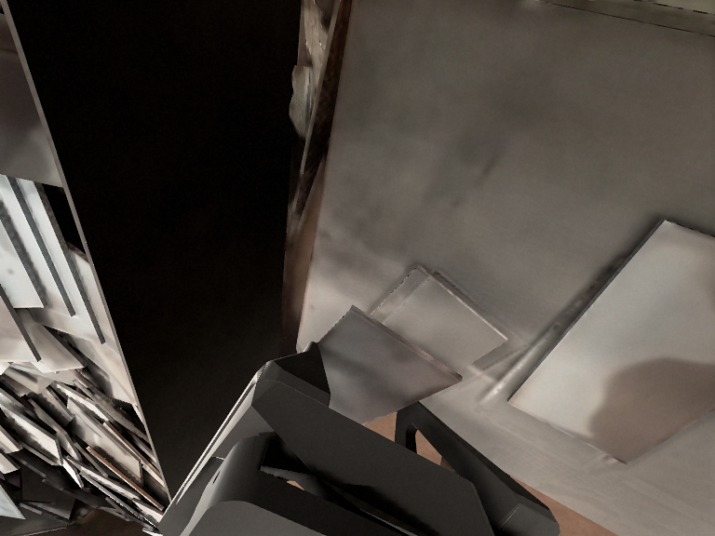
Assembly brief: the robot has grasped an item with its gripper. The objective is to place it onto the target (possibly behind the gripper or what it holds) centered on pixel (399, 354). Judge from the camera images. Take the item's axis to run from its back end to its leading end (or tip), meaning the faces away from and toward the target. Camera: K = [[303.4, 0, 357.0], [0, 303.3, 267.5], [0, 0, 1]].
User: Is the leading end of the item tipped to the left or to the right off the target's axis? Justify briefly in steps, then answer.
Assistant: Leading end at (349,382)
10 mm back along its center line: (343,398)
If it were straight, that would be at (341,396)
The difference has a component of 3.1 px to the right
At about 1.87 px/mm, that's 3.1 / 1.87 = 1.7 mm
Its back end leans asin(1.7 / 10) = 10° that way, so its leading end points to the left
Final answer: left
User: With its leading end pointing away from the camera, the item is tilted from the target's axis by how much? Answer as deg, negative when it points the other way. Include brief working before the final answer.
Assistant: If it were straight, the item would be seen about 54° from end-on
It's seen about 62° from end-on
Its back end leans 62 - 54 = 8° further from the camera, so its leading end points nearer to the camera
Final answer: -8
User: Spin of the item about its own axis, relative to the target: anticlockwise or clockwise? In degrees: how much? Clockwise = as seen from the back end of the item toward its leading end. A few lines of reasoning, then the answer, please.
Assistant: Across its leading end, its midline runs from (304,354) to (392,409)
Matched to the target, that would run from (303,355) to (393,408)
So it's rolled about 2° clockwise
Final answer: 2 degrees clockwise
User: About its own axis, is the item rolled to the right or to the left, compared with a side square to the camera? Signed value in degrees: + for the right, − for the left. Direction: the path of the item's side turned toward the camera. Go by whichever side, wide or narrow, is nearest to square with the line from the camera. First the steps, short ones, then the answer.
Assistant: Across its leading end, its midline runs from (304,354) to (392,409)
Square to the camera, that would run from (300,362) to (399,403)
So it's rolled about 19° to the right
Final answer: +19
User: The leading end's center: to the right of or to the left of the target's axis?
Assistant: left
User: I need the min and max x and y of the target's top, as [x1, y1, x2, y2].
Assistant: [324, 265, 508, 416]
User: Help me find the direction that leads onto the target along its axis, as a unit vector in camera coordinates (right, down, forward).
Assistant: [0.41, -0.43, 0.80]
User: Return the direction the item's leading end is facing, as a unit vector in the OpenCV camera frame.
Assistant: [0.30, -0.60, 0.74]
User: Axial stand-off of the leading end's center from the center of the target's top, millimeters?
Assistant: 34.1 mm
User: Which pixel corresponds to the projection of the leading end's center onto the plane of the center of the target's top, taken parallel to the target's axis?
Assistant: (371,344)
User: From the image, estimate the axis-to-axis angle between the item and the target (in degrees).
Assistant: 12
